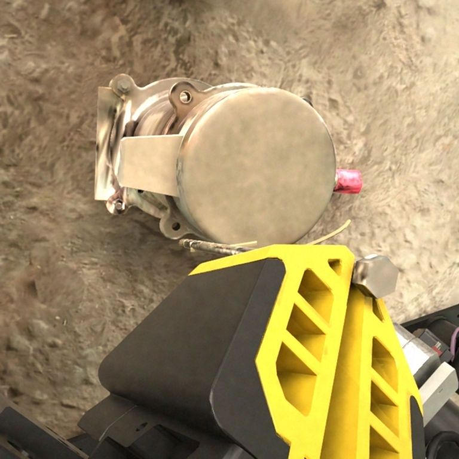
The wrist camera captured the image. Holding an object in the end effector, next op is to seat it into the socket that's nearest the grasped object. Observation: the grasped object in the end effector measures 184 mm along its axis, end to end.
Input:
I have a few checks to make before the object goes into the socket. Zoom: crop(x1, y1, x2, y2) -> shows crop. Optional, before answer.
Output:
crop(130, 180, 230, 280)
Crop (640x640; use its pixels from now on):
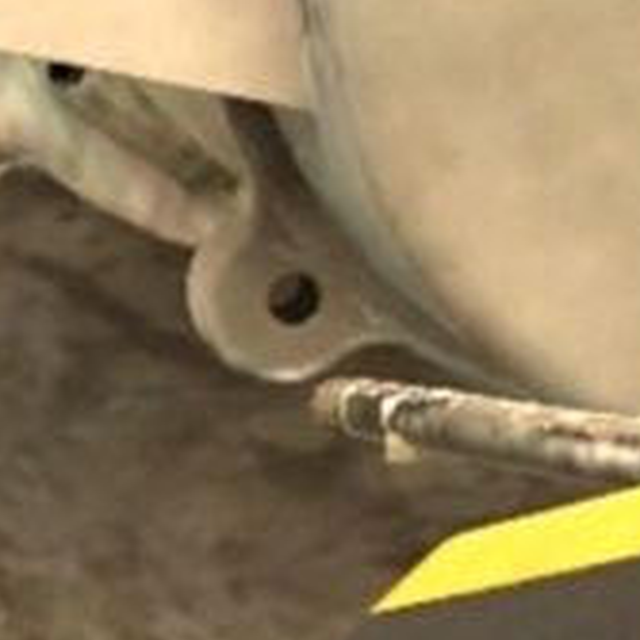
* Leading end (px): [336, 404]
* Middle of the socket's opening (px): [293, 298]
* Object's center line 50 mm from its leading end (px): [498, 431]
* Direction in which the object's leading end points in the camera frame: [-0.36, -0.02, 0.93]
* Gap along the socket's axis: 27.0 mm
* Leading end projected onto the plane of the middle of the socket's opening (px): [279, 340]

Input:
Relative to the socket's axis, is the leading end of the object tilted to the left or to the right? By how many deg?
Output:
Left, 3 degrees

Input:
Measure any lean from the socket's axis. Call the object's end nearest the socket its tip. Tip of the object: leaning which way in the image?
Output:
Left

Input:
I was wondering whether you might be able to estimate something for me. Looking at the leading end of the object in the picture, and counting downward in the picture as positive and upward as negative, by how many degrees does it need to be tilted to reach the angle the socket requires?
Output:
-12°

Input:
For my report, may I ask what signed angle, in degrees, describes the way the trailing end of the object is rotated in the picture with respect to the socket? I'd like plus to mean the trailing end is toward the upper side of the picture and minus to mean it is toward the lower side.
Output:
+12°

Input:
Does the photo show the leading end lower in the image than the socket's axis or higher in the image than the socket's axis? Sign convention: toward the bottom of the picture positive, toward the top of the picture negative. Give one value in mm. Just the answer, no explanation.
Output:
4.4

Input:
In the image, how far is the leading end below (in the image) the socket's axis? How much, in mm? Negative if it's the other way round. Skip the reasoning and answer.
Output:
4.4
